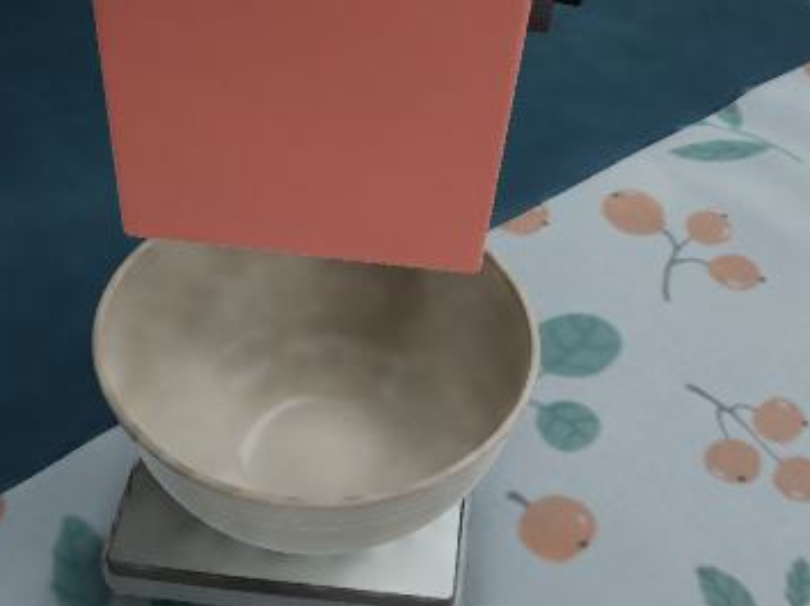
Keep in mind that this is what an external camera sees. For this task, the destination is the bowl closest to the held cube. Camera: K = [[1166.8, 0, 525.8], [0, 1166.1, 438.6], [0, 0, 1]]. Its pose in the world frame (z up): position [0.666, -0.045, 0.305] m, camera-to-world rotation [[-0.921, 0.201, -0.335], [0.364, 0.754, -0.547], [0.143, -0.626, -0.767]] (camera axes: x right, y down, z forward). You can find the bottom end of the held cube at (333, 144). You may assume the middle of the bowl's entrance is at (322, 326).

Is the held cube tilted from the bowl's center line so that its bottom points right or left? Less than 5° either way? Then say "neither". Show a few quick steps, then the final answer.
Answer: Bottom at (333, 144)
30 mm back along its center line: (339, 26)
If it were straight, that would be at (336, 23)
The difference has a component of 3.5 px right
At about 5.01 px/mm, that's 3.5 / 5.01 = 0.7 mm
Its upper end leans asin(0.7 / 30) = 1° that way, so its bottom points left
Answer: neither
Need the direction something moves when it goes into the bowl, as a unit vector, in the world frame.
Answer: [0.00, 0.00, -1.00]
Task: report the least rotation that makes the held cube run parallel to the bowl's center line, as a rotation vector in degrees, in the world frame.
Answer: [2, 1, 0]
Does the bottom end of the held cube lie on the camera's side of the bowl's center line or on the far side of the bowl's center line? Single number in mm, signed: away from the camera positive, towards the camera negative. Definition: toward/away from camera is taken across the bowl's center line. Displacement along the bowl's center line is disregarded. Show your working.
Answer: Bottom at (333, 144), bowl at (322, 326)
Gap along the axis ≈ 63.8 mm
Pushed straight in, it lands at (329, 342)
Its miss has a component of 15.5 px towards the camera
Scale that way ≈ 2.72 px/mm
Offset = 15.5 / 2.72 = 5.7 mm
Answer: -5.7
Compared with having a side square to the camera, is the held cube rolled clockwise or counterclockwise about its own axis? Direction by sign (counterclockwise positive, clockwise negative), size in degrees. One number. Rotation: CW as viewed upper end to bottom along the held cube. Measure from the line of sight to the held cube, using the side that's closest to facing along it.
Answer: -7
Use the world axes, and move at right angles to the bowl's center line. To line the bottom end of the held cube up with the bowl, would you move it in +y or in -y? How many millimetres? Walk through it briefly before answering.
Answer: Move right ≈ -1.9 mm, along [-0.96, 0.28, 0.00]
Move away from the camera ≈ 5.7 mm, along [-0.28, -0.96, 0.00]
y: -1.9 × 0.28 + 5.7 × -0.96 = -6.0 mm
Answer: -y, 6.0 mm
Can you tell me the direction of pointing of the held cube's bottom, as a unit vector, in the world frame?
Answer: [0.02, -0.03, -1.00]
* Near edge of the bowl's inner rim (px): (319, 498)
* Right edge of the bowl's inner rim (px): (531, 333)
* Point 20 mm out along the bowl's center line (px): (323, 271)
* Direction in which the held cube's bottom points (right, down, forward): [-0.17, 0.61, 0.78]
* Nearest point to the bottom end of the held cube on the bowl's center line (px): (325, 128)
